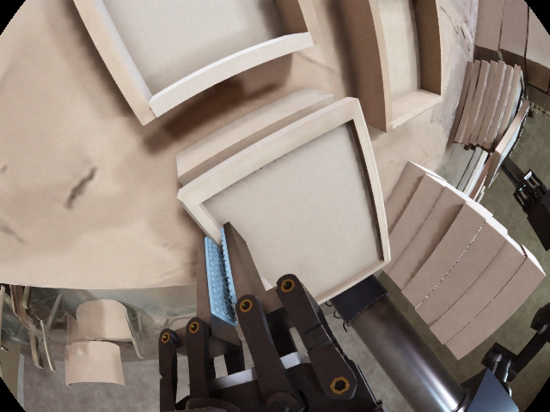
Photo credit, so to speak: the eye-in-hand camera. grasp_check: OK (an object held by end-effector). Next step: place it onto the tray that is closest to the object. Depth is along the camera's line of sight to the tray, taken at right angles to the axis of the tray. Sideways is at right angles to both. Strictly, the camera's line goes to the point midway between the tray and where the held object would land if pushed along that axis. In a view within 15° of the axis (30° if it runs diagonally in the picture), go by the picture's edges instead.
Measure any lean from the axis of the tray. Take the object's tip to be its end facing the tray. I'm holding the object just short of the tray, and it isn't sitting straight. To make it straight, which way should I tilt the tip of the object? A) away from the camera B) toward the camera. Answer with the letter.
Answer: B
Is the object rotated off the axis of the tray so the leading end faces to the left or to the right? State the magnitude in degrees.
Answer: right, 5°
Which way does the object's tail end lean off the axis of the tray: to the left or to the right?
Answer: left
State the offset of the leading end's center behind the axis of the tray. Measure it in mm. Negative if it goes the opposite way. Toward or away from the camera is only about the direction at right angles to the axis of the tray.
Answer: -1.3
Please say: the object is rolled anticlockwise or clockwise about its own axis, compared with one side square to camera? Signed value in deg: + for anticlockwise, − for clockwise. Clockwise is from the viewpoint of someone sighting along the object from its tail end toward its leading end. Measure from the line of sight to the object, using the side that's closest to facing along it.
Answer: -5
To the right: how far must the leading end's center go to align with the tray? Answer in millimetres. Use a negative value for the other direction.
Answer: -1.2
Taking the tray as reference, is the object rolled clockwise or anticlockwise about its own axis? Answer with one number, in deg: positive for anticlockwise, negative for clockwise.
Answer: 4
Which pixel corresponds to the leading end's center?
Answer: x=312, y=232
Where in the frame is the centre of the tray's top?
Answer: x=294, y=212
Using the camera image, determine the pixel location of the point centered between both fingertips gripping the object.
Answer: x=223, y=243
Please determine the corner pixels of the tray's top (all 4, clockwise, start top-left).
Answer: x=176, y=177, x=335, y=94, x=353, y=230, x=266, y=285
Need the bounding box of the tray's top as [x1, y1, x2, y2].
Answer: [176, 94, 353, 285]
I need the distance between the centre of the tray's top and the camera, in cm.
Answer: 20.7 cm
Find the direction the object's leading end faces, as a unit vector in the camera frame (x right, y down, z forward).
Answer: [-0.24, -0.49, 0.84]
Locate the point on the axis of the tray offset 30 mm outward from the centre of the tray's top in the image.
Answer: x=311, y=233
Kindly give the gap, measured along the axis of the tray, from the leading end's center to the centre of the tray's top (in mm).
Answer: 31.2 mm
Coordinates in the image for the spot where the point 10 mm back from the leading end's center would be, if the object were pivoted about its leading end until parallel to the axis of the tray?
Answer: x=319, y=240
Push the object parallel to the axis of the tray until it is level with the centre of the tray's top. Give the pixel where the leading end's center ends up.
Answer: x=294, y=211
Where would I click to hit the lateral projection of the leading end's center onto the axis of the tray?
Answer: x=311, y=234
